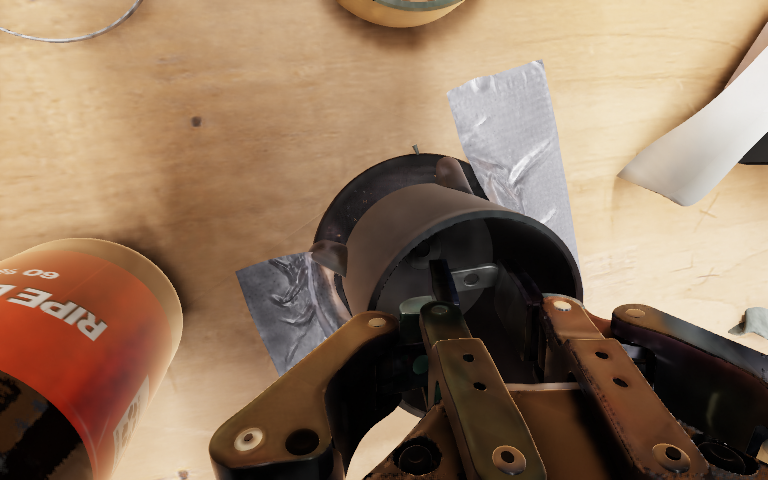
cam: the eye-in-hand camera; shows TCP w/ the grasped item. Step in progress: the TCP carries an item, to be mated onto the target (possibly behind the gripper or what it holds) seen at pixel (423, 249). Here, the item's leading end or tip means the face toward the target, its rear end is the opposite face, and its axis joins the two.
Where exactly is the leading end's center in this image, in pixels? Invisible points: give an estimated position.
(469, 275)
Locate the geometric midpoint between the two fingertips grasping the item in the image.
(469, 282)
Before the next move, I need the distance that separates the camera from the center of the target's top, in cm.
20.0 cm
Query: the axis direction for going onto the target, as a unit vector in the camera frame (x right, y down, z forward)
[-0.21, -0.24, 0.95]
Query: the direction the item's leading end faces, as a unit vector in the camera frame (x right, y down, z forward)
[0.00, -0.47, 0.88]
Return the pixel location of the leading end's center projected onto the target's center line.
(448, 272)
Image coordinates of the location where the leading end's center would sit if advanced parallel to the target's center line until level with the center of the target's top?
(441, 252)
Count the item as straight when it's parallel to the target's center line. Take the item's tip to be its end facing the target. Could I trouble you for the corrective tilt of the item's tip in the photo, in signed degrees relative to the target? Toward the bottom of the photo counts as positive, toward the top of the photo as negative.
+14°
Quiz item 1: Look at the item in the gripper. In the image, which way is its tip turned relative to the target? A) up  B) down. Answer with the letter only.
A
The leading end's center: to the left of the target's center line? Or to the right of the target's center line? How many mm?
9 mm right
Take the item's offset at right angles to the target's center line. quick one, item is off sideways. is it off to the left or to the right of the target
to the right
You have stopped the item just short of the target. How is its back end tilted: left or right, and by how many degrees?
Left, 12°
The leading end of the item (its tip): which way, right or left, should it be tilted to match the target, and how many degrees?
Left, 12°
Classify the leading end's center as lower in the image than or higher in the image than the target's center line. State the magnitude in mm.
2 mm lower
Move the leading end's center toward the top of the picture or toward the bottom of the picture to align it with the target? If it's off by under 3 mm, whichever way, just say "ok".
ok
